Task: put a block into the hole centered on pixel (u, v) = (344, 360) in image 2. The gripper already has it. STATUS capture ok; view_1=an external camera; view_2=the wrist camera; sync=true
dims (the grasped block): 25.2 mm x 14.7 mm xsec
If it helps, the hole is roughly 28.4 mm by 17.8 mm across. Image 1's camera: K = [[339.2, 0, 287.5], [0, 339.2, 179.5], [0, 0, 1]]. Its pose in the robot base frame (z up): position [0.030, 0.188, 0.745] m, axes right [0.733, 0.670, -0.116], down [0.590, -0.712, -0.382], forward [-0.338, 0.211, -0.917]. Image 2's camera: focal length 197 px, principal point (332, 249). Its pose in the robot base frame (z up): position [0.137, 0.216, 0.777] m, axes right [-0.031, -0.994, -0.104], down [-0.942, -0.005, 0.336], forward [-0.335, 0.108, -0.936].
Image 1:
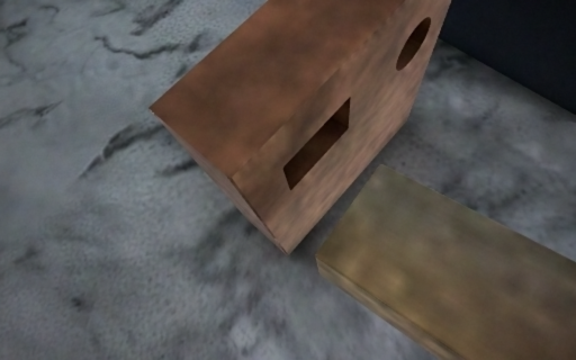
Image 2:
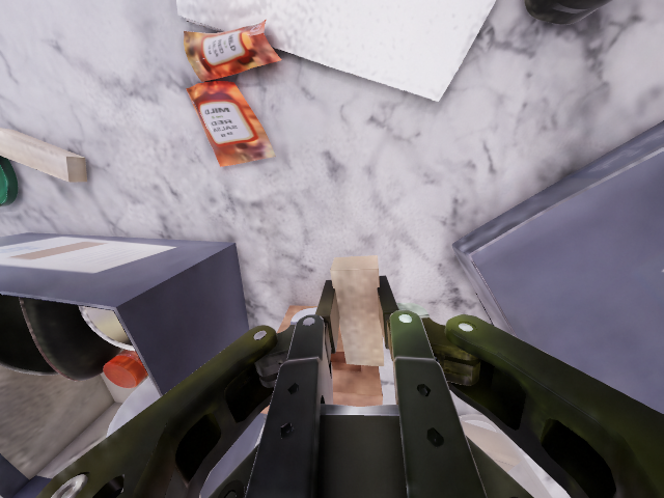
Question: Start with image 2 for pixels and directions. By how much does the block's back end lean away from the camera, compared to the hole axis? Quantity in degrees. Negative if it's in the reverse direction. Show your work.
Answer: Leading end at (365, 355)
50 mm back along its center line: (358, 299)
If it were straight, that would be at (367, 294)
The difference has a component of 4.4 px closer to the camera
At about 0.93 px/mm, that's 4.4 / 0.93 = 4.7 mm
Its back end leans asin(4.7 / 50) = 5° that way, so its leading end points farther from the camera
Answer: -5
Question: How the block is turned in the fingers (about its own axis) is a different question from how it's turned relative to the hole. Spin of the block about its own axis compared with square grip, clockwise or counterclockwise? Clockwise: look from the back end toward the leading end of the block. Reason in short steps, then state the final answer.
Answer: Across its leading end, its midline runs from (347, 354) to (383, 356)
Square in the fingers, that would run from (347, 356) to (383, 355)
So it's rolled about 5° clockwise
Answer: clockwise
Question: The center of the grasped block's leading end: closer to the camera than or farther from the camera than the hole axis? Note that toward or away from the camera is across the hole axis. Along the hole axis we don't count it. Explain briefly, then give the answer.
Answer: Image 2: leading end at (365, 355), hole at (344, 360)
Image 1: leading end at (348, 219), hole at (318, 146)
Let g be the gap along the axis, d the offset away from image 2's camera, and s the offset to the right in image 2
s ≈ 15.7 mm
In image 2 it looks 3.2 mm out along the axis: 0.65 g + 0.75 d - 0.05 s = 3.2
In image 1 it looks 15.2 mm out along the axis: 0.95 g + 0.3 d - 0.12 s = 15.2
Solving: g = 22.4 mm, d = -14.1 mm
Answer: closer
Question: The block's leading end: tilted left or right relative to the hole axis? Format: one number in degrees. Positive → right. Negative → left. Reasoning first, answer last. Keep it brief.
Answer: Leading end at (365, 355)
50 mm back along its center line: (358, 299)
If it were straight, that would be at (367, 294)
The difference has a component of 8.8 px left
At about 1.66 px/mm, that's 8.8 / 1.66 = 5.3 mm
Its back end leans asin(5.3 / 50) = 6° that way, so its leading end points right
Answer: +6
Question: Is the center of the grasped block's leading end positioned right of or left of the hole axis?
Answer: right
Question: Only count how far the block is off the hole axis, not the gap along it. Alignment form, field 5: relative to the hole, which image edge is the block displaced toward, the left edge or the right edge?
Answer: Right edge
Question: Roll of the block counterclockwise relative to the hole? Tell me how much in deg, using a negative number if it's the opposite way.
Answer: -5
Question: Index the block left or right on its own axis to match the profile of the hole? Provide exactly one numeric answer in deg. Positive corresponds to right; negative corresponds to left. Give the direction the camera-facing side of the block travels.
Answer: +5
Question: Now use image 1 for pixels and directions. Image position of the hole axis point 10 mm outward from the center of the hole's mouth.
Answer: (345, 165)
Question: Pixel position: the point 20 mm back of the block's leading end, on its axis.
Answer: (434, 271)
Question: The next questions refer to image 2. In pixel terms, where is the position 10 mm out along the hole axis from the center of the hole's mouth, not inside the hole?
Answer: (344, 351)
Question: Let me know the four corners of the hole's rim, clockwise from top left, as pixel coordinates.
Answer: (328, 350), (361, 352), (362, 371), (325, 369)
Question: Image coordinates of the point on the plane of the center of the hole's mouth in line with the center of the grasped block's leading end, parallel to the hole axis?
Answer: (364, 379)
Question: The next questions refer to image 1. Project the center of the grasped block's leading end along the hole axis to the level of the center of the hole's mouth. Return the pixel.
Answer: (275, 162)
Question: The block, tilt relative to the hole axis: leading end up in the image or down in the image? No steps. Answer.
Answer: down
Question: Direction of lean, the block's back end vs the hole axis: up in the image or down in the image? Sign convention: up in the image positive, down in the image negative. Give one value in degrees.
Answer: +8
